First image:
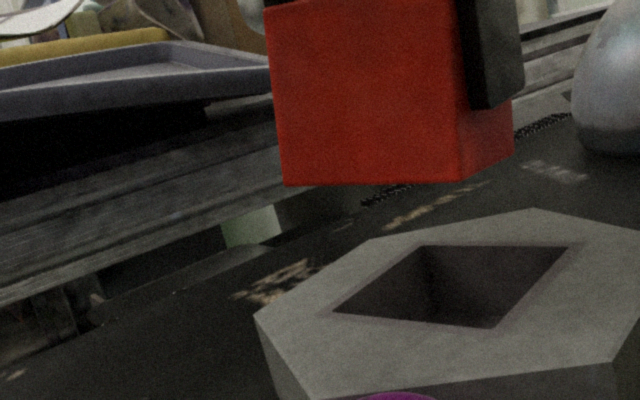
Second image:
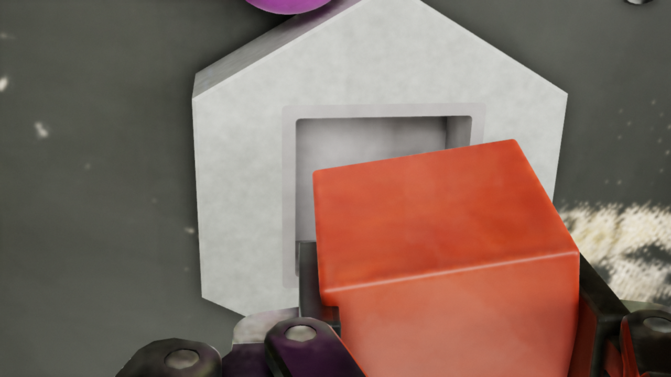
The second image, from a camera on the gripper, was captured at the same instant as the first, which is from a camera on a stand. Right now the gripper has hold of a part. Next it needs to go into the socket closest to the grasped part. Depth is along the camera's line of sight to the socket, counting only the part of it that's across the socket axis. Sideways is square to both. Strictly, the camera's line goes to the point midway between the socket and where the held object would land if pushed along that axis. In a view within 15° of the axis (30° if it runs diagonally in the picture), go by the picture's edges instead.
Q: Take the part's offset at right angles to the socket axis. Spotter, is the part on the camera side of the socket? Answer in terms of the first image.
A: Yes
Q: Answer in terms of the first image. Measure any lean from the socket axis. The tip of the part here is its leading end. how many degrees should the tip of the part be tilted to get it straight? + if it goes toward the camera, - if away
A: -4°
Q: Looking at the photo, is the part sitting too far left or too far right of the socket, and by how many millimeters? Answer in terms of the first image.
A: Too far left, 5.4 mm
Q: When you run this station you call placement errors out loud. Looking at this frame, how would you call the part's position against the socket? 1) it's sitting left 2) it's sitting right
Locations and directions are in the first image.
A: 1
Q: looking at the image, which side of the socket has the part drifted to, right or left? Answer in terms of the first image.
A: left
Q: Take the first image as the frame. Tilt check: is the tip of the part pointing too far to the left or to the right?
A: left
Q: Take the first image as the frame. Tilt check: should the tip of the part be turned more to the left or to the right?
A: right
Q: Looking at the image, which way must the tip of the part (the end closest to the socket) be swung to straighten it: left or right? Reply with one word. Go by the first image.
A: right
